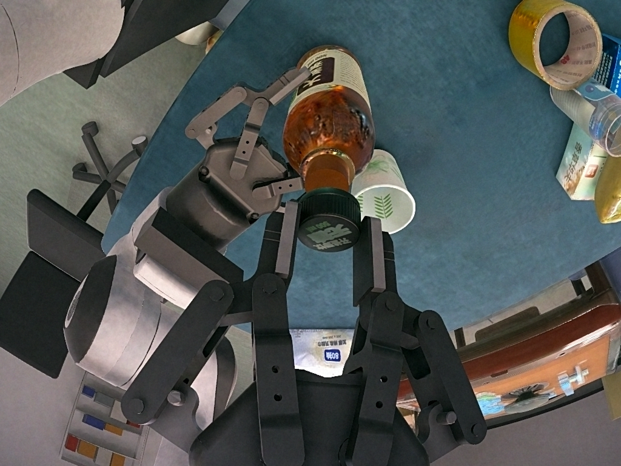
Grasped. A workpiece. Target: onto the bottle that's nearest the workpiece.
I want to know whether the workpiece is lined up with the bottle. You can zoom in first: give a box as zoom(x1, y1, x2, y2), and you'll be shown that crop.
zoom(270, 120, 390, 240)
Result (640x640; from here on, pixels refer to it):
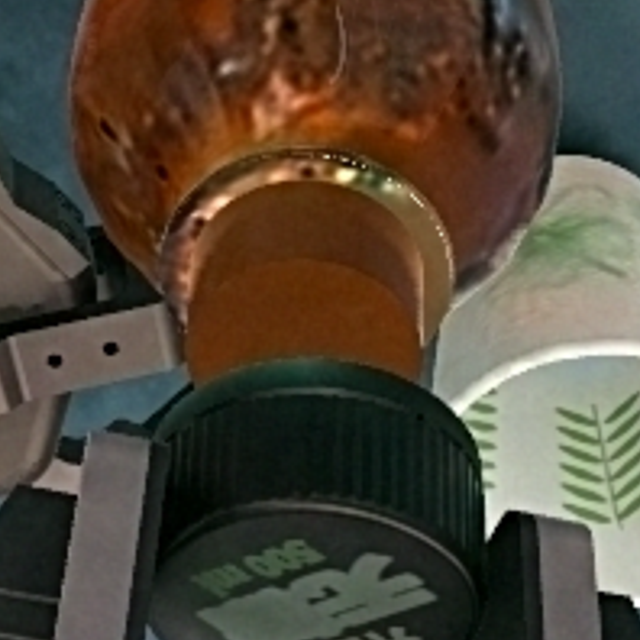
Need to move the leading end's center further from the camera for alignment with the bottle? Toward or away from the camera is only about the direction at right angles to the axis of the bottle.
yes
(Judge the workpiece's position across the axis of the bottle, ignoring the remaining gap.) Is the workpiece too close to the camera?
Yes.
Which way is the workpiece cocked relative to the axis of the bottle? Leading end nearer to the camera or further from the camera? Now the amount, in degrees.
7.5° nearer
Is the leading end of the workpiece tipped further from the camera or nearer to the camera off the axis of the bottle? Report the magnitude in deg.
7.5° nearer
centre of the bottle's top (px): (303, 357)
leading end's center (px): (315, 473)
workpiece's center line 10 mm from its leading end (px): (311, 559)
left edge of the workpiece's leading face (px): (148, 463)
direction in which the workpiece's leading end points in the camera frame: [0.07, -0.80, 0.59]
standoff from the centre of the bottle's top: 24 mm
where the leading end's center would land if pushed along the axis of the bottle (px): (325, 315)
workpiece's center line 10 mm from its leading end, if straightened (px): (310, 549)
